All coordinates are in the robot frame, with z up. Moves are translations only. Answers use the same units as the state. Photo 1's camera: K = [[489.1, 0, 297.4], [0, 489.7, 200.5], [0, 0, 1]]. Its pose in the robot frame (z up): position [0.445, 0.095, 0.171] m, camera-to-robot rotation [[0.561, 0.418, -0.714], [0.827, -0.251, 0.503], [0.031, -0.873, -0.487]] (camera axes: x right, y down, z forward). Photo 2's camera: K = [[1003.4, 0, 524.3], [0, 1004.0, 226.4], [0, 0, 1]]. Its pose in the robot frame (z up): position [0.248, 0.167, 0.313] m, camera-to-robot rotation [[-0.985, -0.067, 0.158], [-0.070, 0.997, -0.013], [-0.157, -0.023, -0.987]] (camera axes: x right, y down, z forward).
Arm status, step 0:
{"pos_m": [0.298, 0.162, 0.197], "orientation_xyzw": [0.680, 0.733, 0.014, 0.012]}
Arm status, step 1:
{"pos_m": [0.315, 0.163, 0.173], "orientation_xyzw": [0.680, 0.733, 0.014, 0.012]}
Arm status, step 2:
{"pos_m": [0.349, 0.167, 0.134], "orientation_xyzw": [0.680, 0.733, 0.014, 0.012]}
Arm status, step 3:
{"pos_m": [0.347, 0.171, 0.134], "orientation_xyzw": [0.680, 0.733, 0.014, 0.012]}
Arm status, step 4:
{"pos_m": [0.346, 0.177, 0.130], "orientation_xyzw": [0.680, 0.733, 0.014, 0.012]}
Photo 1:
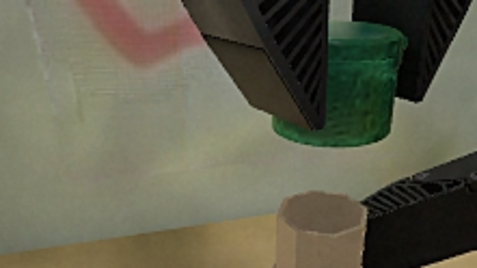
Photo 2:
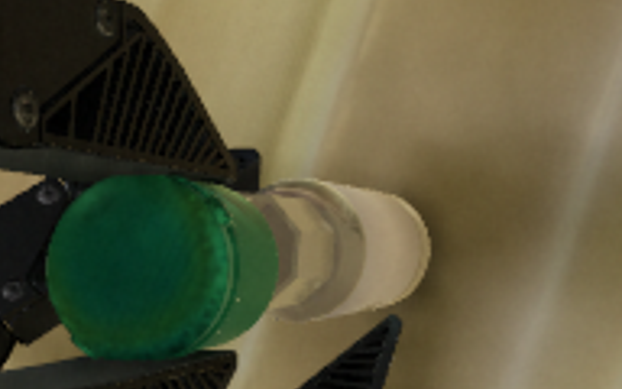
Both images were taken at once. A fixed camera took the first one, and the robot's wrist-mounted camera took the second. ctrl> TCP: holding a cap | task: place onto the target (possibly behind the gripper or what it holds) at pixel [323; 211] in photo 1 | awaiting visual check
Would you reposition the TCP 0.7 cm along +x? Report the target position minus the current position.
[0.007, 0.000, 0.000]
